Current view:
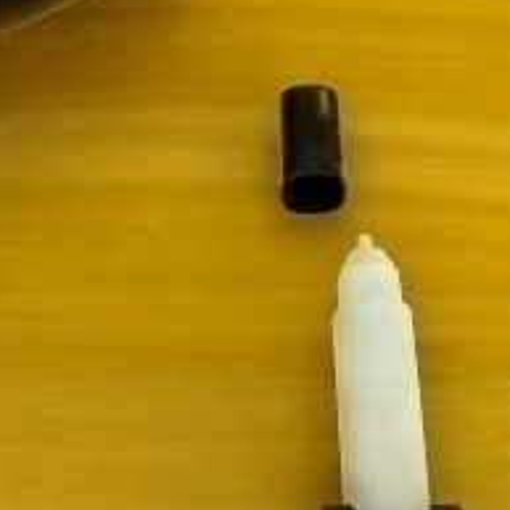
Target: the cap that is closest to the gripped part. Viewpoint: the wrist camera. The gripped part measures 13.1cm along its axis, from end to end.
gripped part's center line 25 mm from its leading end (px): (371, 320)
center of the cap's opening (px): (313, 193)
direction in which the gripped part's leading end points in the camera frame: [-0.02, -0.90, 0.43]
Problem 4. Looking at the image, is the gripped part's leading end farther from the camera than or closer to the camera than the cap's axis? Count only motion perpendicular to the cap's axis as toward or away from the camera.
closer
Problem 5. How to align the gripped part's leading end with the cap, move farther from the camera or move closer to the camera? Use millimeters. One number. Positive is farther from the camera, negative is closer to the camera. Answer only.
9
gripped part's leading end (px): (363, 236)
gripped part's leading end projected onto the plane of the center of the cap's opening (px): (357, 170)
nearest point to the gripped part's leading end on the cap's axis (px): (316, 259)
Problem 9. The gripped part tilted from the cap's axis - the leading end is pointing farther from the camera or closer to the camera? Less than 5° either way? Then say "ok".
ok
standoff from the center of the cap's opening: 22 mm
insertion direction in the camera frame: [-0.01, -0.91, 0.41]
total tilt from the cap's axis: 1°
